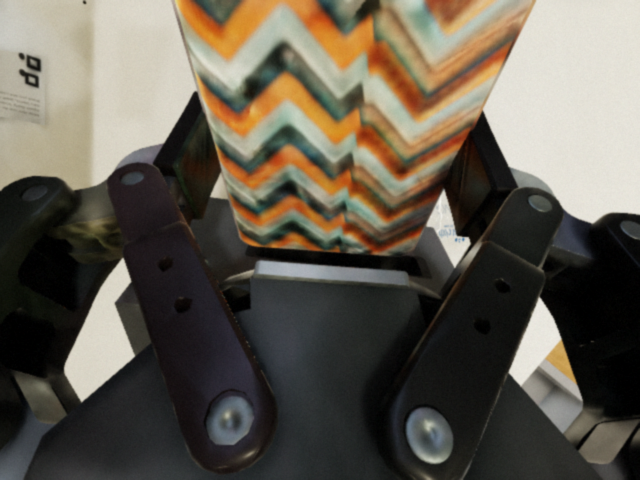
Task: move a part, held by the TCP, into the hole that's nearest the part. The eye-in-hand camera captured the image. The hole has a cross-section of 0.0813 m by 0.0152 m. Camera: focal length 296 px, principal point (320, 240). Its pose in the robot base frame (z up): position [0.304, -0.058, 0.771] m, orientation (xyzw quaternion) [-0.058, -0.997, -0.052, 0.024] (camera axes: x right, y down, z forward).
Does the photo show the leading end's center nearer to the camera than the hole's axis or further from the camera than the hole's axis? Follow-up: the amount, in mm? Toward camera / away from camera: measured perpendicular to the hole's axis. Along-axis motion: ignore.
Further, 1 mm

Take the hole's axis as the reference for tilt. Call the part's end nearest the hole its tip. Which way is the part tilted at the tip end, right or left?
Right

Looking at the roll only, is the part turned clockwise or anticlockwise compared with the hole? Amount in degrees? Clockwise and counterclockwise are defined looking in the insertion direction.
0°

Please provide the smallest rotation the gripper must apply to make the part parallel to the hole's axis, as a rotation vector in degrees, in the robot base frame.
[15, -7, -5]

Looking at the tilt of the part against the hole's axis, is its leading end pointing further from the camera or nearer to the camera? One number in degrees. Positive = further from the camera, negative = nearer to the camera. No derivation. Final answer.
17

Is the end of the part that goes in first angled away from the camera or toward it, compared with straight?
away

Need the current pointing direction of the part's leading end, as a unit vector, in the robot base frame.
[0.08, 0.68, -0.73]

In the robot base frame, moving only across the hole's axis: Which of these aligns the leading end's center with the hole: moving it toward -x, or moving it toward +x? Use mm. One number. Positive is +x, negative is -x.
-7

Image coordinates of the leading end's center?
(326, 241)

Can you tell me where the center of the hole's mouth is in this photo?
(340, 256)

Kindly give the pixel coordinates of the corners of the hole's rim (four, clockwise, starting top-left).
(261, 237), (415, 257), (423, 276), (254, 255)

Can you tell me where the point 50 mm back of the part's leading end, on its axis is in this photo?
(334, 155)

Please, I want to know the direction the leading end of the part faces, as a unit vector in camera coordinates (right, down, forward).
[-0.04, 0.61, 0.79]

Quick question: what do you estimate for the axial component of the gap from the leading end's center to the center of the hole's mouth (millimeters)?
7 mm

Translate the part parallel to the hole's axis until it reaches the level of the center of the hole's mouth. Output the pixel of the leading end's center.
(324, 251)
